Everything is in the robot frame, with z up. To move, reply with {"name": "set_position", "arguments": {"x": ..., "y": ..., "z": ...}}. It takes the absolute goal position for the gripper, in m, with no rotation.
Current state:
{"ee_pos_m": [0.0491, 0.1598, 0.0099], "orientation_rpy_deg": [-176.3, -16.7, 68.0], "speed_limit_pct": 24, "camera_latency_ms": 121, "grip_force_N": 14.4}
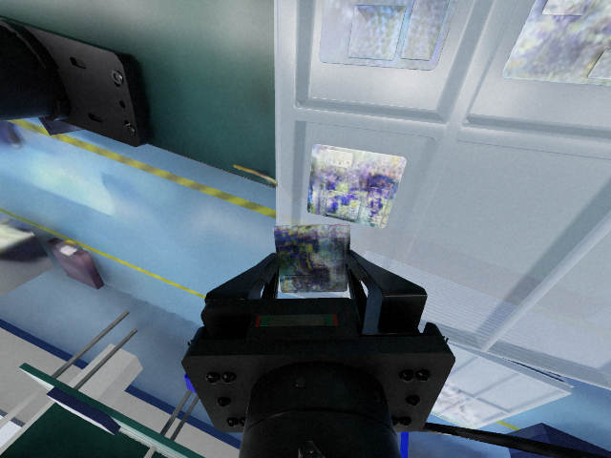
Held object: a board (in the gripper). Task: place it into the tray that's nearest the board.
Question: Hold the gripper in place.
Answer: {"name": "set_position", "arguments": {"x": 0.0491, "y": 0.1598, "z": 0.0099}}
